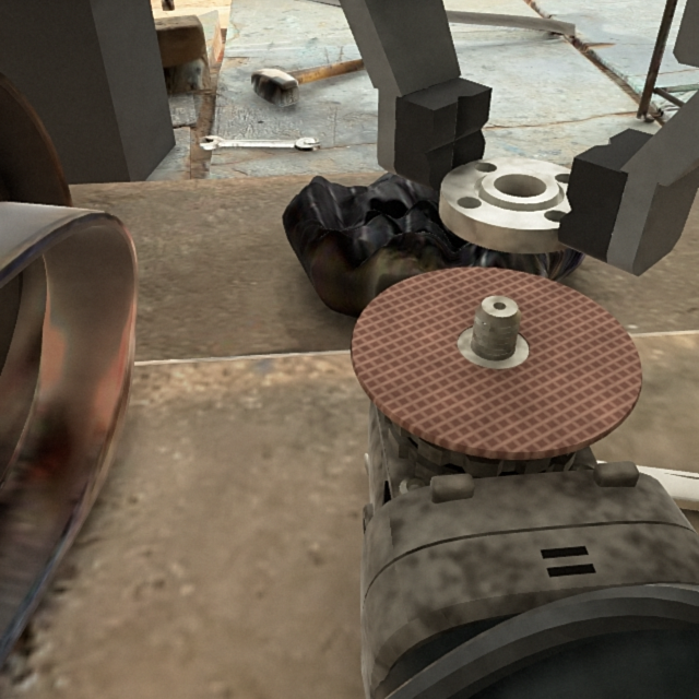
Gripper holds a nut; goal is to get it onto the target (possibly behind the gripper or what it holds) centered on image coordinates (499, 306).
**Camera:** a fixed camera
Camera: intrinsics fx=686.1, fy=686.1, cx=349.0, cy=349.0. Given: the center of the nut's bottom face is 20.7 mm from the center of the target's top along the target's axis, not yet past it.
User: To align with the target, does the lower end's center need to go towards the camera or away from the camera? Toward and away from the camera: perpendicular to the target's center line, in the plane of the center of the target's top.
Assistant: towards
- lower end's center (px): (515, 213)
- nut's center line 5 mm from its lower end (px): (519, 190)
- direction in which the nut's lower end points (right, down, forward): [0.01, 0.77, 0.64]
